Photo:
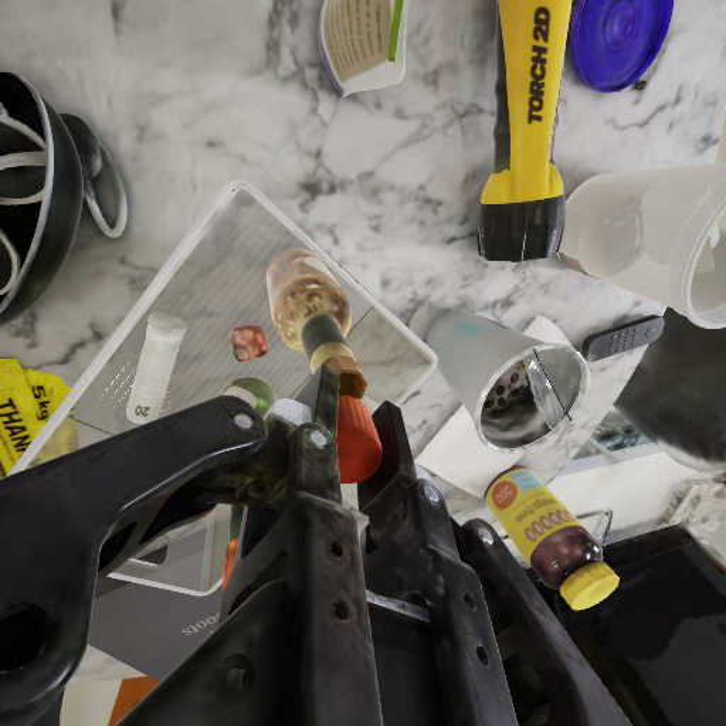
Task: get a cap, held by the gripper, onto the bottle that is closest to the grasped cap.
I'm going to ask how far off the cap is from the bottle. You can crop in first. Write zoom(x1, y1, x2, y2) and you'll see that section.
zoom(260, 330, 430, 500)
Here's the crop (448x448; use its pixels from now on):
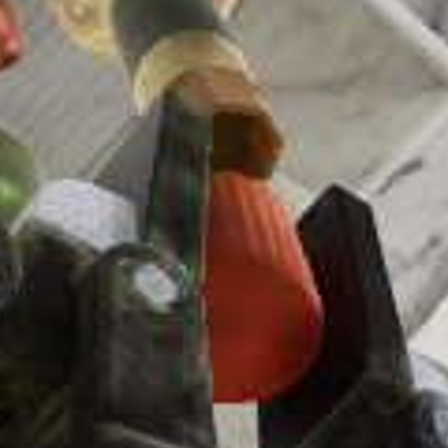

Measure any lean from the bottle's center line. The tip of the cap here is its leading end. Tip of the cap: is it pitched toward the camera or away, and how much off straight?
Away, 6°

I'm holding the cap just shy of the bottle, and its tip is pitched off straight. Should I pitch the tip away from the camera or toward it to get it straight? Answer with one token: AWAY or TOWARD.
TOWARD

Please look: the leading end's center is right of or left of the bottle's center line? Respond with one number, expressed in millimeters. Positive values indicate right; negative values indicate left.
-6.3

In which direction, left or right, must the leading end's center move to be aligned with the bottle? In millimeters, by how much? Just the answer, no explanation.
Right, 6.3 mm

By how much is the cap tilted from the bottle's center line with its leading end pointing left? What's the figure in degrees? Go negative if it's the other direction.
-7

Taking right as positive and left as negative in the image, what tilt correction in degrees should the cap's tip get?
-7°

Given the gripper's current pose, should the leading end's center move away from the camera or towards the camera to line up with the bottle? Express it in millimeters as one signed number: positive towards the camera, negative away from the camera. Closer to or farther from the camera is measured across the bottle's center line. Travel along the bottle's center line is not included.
0.1
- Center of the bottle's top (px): (225, 154)
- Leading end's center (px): (214, 243)
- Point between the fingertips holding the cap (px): (230, 193)
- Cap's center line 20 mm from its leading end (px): (225, 338)
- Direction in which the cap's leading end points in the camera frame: [-0.12, -0.42, 0.90]
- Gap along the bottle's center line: 19.0 mm
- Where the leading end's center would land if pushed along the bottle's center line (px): (188, 169)
